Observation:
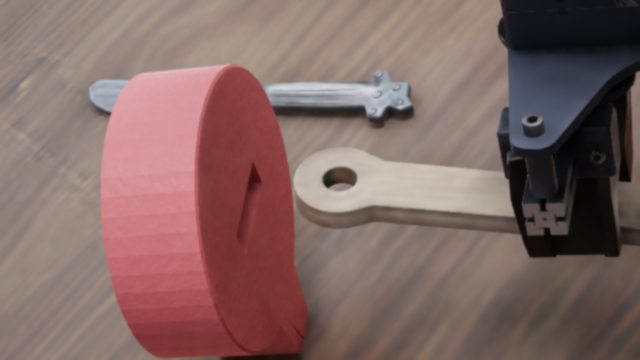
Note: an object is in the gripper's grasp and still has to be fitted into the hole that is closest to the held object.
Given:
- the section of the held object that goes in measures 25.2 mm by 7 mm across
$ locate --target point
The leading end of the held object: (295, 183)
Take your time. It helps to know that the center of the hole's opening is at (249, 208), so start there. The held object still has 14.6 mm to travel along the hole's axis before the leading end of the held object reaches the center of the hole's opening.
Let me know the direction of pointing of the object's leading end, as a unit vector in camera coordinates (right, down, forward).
[-0.98, -0.09, 0.19]
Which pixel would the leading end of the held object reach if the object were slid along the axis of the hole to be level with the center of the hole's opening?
(244, 187)
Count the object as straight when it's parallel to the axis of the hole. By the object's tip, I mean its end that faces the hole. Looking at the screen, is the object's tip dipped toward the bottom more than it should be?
No
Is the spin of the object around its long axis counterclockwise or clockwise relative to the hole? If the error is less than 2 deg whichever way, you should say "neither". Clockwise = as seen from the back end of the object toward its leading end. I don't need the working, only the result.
clockwise
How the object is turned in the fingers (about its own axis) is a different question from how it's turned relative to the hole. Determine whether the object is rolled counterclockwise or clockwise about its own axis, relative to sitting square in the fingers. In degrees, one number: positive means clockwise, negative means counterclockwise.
-5
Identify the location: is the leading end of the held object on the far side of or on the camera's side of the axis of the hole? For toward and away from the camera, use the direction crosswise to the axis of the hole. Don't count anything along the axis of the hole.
camera's side
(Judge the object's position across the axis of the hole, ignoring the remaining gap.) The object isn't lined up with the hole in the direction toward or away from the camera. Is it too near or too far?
Too near
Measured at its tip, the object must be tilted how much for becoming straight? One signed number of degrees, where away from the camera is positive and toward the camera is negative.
+6°
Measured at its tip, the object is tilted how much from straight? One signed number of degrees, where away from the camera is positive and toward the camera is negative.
-6°
